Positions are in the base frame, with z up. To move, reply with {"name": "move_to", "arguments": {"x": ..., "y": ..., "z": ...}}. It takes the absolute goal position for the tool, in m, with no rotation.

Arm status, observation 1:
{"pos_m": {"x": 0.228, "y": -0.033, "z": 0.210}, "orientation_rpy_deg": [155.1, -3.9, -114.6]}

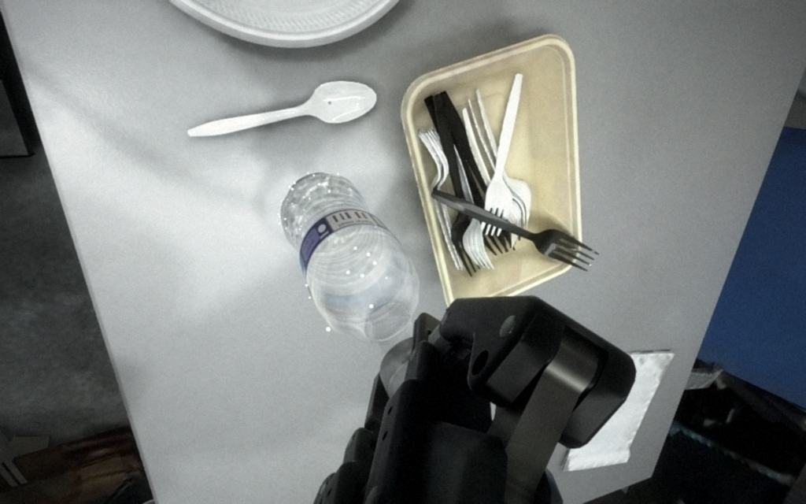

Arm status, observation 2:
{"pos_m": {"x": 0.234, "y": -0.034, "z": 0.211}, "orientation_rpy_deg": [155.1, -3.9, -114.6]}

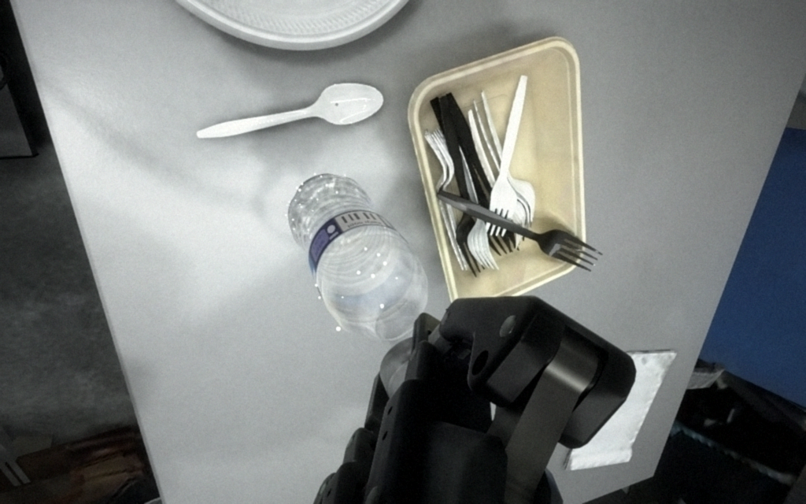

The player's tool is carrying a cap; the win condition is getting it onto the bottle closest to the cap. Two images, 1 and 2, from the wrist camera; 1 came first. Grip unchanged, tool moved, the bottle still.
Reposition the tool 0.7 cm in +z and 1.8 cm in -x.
{"name": "move_to", "arguments": {"x": 0.216, "y": -0.034, "z": 0.218}}

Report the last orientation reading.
[155.1, -3.9, -114.6]
